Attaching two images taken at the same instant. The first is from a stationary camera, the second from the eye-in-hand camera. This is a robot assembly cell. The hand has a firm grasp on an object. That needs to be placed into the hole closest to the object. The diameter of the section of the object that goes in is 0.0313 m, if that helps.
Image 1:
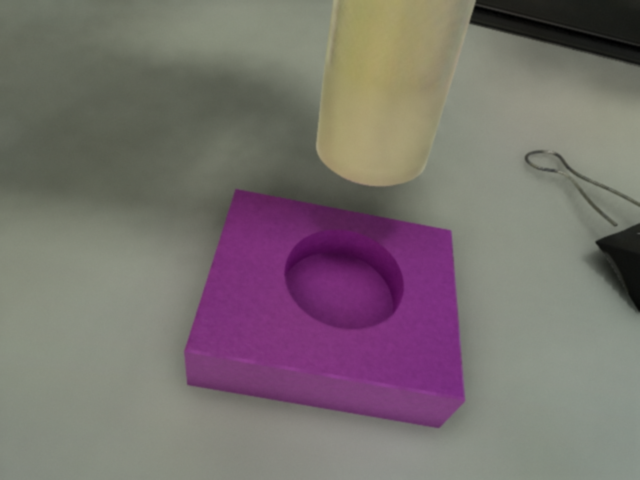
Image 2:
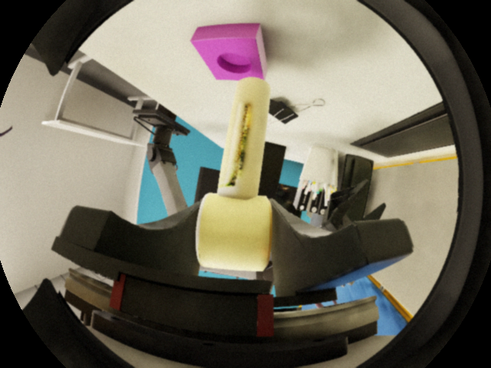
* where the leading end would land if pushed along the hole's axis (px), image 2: (258, 65)
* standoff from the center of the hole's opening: 24 mm
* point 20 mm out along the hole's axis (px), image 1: (360, 230)
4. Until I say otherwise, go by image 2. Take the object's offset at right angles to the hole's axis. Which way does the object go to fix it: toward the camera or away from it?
Away from the camera, 8 mm.
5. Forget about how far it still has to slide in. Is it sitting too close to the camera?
Yes
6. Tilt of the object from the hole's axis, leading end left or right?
left
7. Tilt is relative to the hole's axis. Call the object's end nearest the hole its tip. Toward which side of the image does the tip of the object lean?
Left
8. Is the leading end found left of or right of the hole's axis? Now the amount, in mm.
right, 23 mm
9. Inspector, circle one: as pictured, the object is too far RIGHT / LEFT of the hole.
Right
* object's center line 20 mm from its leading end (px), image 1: (383, 93)
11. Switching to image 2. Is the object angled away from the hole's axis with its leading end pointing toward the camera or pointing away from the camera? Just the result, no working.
away
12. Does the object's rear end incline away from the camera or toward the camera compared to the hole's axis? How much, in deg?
toward, 5.9°
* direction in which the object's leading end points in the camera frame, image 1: [-0.11, 0.73, 0.67]
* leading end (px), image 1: (369, 159)
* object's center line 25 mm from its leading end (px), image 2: (250, 109)
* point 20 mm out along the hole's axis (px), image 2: (229, 79)
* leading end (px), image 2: (253, 85)
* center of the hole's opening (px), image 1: (344, 275)
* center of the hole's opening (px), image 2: (234, 63)
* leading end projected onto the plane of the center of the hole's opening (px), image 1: (352, 216)
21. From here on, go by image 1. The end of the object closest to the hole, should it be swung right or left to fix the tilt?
It should be swung left.
